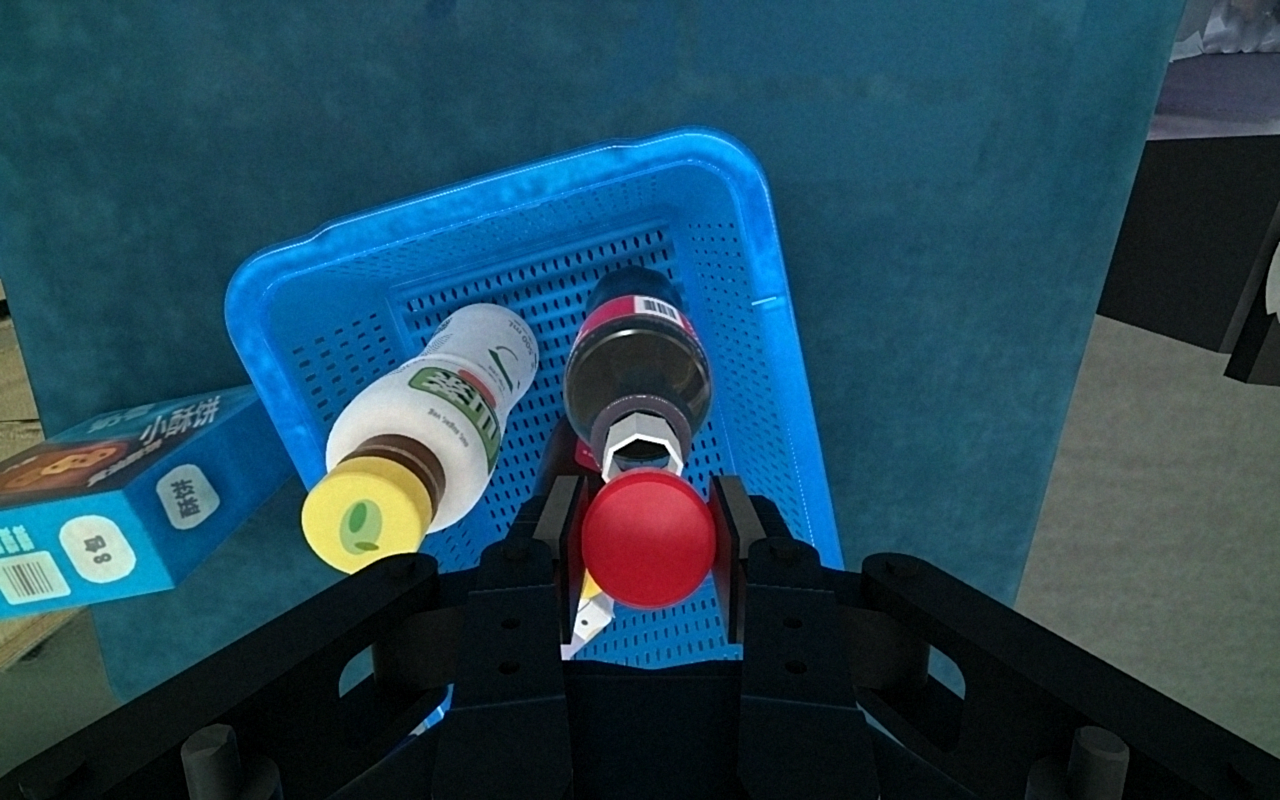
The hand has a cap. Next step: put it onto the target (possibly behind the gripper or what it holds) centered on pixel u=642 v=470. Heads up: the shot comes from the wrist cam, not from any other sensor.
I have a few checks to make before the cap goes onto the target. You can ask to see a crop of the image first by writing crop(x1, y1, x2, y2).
crop(490, 360, 790, 660)
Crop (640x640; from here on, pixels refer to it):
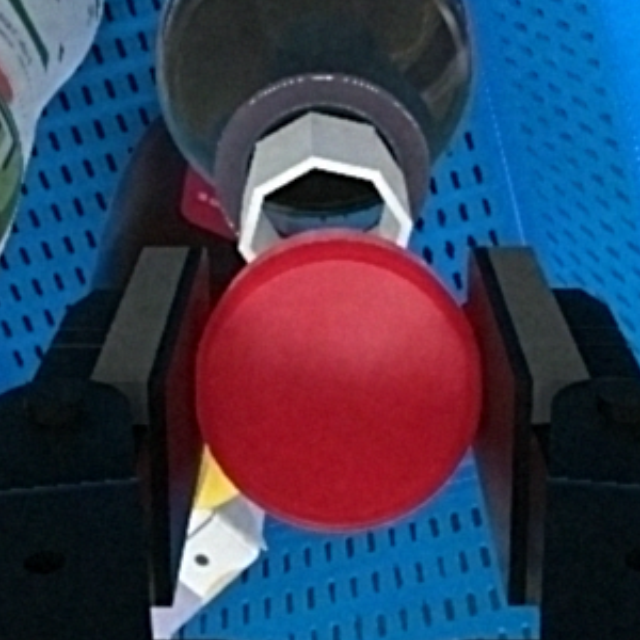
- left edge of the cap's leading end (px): x=207, y=364
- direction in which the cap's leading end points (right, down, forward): [0.00, 0.04, 1.00]
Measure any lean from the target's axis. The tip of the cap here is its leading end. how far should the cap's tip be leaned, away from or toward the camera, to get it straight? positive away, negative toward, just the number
-22°
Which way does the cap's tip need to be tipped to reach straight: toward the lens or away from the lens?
Toward the lens, by 22°.
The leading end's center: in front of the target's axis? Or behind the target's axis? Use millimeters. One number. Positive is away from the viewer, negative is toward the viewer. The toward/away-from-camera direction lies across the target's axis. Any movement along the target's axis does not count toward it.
-2.7
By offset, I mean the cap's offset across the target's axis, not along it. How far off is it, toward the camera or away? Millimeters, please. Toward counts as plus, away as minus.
+2.7 mm
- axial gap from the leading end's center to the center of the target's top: 38.0 mm
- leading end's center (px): x=336, y=357
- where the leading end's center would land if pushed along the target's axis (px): x=328, y=219
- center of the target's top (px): x=325, y=236
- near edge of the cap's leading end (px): x=329, y=228
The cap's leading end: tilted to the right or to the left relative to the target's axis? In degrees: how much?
0 degrees
